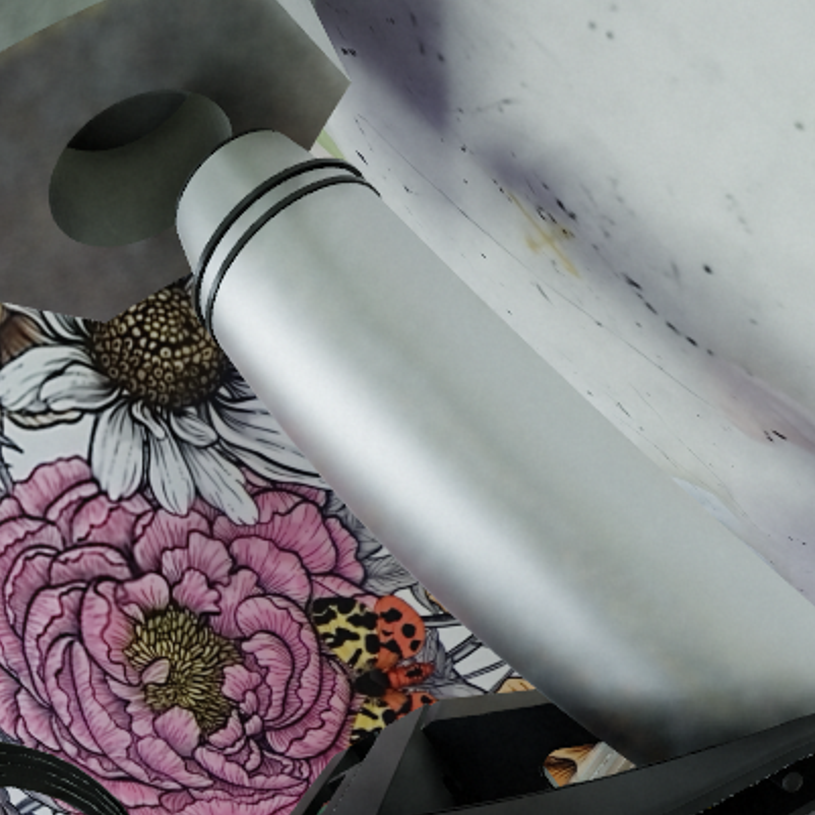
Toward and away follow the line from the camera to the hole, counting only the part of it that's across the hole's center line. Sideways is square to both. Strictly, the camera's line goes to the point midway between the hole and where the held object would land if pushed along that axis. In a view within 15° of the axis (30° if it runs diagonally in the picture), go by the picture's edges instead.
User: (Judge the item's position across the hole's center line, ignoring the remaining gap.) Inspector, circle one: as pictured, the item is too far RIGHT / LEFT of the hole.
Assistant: Right
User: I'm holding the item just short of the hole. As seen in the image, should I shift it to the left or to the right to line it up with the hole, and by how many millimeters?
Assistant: To the left, 15 mm
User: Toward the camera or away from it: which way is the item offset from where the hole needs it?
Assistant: Away
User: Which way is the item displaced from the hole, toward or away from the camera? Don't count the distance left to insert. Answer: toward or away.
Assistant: away
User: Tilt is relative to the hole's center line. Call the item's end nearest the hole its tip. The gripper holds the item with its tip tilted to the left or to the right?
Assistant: The tip is tilted to the left.
